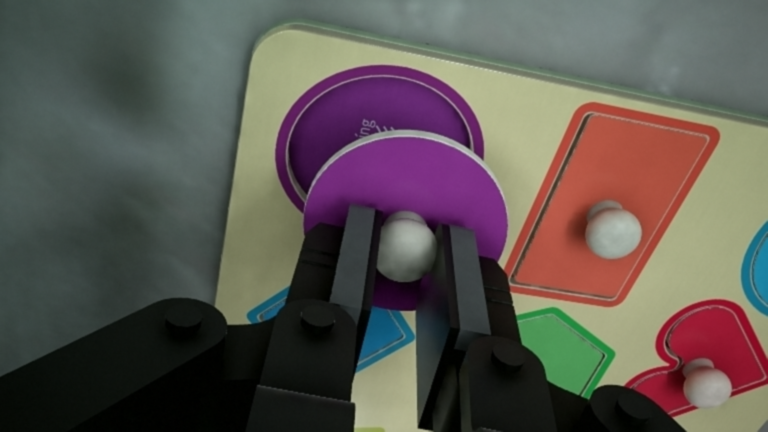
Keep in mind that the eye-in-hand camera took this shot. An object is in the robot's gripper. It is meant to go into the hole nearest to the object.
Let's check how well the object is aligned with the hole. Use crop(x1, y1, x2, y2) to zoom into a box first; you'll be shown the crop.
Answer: crop(170, 0, 590, 420)
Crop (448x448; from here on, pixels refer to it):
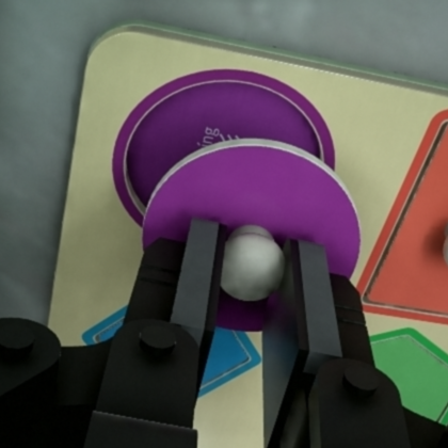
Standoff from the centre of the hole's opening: 24 mm
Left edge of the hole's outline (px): (125, 178)
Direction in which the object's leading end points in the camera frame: [0.04, -0.51, 0.86]
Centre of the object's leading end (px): (250, 236)

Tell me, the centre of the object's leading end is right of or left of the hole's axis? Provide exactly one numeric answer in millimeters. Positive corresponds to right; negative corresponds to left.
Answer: +4

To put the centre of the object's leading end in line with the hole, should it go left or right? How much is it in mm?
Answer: Left, 4 mm
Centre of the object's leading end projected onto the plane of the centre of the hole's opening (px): (244, 169)
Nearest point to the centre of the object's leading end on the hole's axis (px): (228, 238)

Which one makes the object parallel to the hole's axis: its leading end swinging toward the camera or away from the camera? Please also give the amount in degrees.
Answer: Toward, 7°

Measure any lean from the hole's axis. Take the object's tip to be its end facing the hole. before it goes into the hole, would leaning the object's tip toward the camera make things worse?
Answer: no
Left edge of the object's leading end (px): (144, 241)

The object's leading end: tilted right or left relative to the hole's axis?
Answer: Right

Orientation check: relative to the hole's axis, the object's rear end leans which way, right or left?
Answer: Left
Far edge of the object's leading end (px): (256, 322)
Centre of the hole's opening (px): (223, 170)
